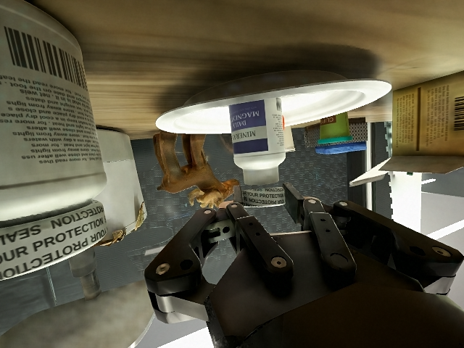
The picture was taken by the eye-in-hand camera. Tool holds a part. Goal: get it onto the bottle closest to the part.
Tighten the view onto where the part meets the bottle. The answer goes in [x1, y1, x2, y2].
[210, 140, 310, 240]
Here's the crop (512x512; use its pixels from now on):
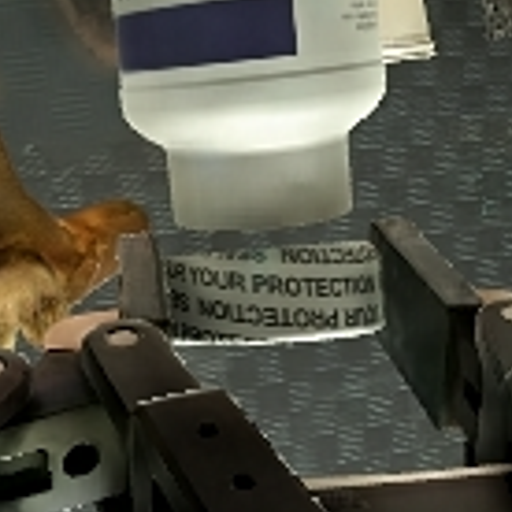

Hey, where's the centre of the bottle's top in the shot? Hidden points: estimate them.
[261, 213]

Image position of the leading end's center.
[265, 249]

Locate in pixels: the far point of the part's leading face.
[265, 250]

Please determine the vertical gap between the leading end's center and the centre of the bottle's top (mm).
6.6

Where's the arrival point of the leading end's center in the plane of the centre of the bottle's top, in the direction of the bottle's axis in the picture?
[262, 214]

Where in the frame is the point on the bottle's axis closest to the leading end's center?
[265, 249]

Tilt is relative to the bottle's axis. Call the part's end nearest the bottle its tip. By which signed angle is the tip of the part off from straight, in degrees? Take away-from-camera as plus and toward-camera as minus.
+13°

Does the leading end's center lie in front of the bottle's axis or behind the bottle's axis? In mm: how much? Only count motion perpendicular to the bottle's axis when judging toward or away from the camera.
Can't tell exactly from this view: probably between 13.0 mm in front and 3.0 mm behind. I'd look again from closer, or from another side.
